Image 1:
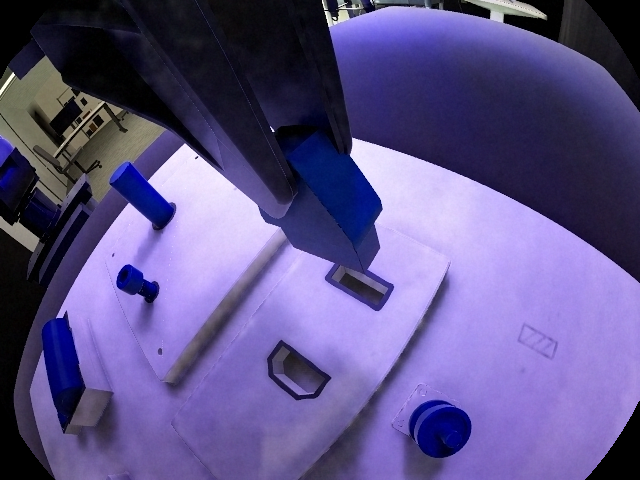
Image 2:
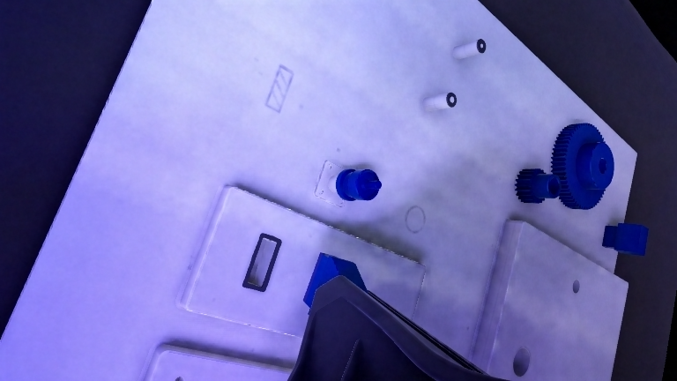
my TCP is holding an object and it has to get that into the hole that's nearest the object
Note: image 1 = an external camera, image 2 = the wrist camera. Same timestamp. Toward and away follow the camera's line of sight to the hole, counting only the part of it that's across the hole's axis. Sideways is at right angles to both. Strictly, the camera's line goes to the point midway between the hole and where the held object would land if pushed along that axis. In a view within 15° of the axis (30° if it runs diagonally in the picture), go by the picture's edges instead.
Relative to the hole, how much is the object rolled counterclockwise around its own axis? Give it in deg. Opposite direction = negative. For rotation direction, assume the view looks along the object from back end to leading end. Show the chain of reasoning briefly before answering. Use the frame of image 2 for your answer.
Across its leading end, its midline runs from (310, 302) to (328, 254)
Matched to the hole, that would run from (308, 302) to (330, 254)
So it's rolled about 5° counterclockwise
Answer: 5
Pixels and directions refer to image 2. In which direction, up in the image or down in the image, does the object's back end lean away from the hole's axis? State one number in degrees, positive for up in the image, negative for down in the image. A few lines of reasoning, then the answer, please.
Leading end at (319, 278)
10 mm back along its center line: (331, 288)
If it were straight, that would be at (335, 283)
The difference has a component of 6.1 px down in the image
At about 3.0 px/mm, that's 6.1 / 3.0 = 2.0 mm
Its back end leans asin(2.0 / 10) = 12° that way, so its leading end points up in the image
Answer: -12
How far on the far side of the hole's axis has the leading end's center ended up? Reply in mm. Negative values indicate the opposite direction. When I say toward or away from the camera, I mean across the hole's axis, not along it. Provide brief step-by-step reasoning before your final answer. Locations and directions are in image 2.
Image 2: leading end at (319, 278), hole at (262, 262)
Image 1: leading end at (334, 247), hole at (359, 282)
Let g be the gap along the axis, d the offset away from image 2's camera, and s the offset downward in image 2
s ≈ -0.6 mm
In image 2 it looks 20.9 mm out along the axis: 0.46 g + 0.89 d = 20.9
In image 1 it looks 8.3 mm out along the axis: 0.35 g - 0.67 d + 0.65 s = 8.3
Solving: g = 35.1 mm, d = 5.4 mm
Answer: 5.4
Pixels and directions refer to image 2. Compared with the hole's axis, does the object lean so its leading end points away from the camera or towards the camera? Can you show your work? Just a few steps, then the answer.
Leading end at (319, 278)
10 mm back along its center line: (331, 288)
If it were straight, that would be at (335, 283)
The difference has a component of 2.1 px towards the camera
At about 2.38 px/mm, that's 2.1 / 2.38 = 0.9 mm
Its back end leans asin(0.9 / 10) = 5° that way, so its leading end points away from the camera
Answer: Away
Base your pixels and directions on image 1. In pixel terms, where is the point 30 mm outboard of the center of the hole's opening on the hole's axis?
(348, 238)
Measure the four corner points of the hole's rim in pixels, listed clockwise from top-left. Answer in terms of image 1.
(342, 261), (389, 287), (377, 306), (330, 277)
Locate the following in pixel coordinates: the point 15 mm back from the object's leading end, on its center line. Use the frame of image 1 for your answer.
(308, 192)
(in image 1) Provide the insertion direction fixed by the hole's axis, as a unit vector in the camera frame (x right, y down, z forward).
[0.22, 0.50, 0.84]
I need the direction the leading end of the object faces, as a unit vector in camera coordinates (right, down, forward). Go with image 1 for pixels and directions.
[0.32, 0.64, 0.70]
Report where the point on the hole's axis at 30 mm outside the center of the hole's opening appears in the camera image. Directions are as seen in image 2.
(299, 274)
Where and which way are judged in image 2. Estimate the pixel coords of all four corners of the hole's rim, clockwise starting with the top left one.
(263, 237), (278, 242), (262, 287), (246, 282)
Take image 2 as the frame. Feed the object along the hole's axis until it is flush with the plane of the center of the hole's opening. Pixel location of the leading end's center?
(274, 264)
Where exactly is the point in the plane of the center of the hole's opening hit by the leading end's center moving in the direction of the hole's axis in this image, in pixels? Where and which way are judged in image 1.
(351, 296)
